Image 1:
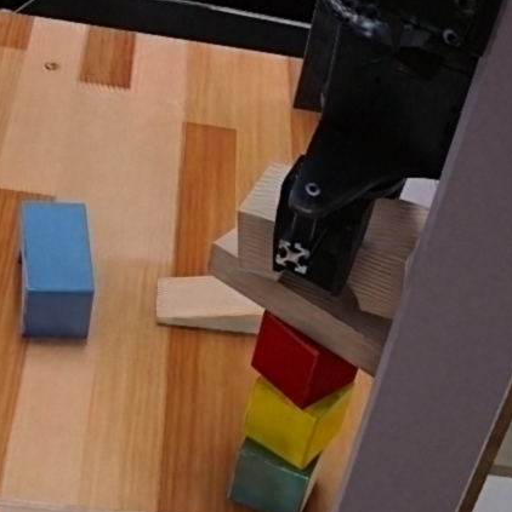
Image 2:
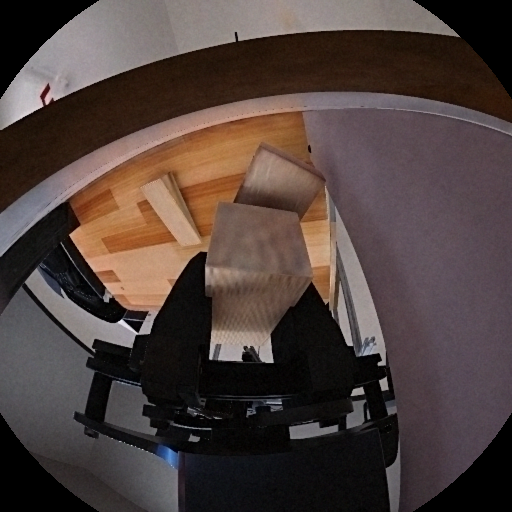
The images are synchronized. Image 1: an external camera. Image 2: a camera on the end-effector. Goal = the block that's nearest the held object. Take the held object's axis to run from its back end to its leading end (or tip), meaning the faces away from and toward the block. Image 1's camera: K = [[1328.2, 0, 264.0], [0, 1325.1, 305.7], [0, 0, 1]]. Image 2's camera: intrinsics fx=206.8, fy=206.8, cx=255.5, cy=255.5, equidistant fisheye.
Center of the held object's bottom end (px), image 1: (332, 270)
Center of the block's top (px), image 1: (333, 285)
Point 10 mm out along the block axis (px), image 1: (339, 264)
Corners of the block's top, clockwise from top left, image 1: (210, 241), (258, 210), (459, 331), (417, 369)
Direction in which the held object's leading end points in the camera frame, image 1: [0.00, 0.69, 0.72]
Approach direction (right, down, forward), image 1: [-0.18, 0.75, 0.64]
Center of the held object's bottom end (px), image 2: (245, 261)
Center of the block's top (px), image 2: (246, 248)
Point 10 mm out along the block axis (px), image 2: (243, 262)
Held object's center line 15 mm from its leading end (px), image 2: (245, 289)
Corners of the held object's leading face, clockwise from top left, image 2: (218, 199), (297, 211), (262, 298), (212, 293)
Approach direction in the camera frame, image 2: [0.12, -0.63, 0.77]
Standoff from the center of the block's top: 7.1 mm
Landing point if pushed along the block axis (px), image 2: (247, 251)
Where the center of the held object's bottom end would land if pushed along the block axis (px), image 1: (328, 285)
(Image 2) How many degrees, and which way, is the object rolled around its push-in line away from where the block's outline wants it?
13° counterclockwise.
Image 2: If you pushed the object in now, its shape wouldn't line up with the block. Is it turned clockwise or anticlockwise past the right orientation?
It's turned anticlockwise past it.
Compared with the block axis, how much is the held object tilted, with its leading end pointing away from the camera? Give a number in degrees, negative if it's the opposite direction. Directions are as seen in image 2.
-7
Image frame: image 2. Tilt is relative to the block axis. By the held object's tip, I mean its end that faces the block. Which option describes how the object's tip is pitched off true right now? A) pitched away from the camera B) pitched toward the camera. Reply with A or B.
B
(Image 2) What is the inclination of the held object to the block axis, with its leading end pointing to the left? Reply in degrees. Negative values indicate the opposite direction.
10
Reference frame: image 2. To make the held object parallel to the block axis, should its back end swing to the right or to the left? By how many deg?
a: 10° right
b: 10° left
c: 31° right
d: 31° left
b
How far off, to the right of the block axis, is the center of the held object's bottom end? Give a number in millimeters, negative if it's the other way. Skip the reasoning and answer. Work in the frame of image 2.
0.9
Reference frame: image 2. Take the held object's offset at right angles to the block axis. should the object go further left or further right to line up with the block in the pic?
further left
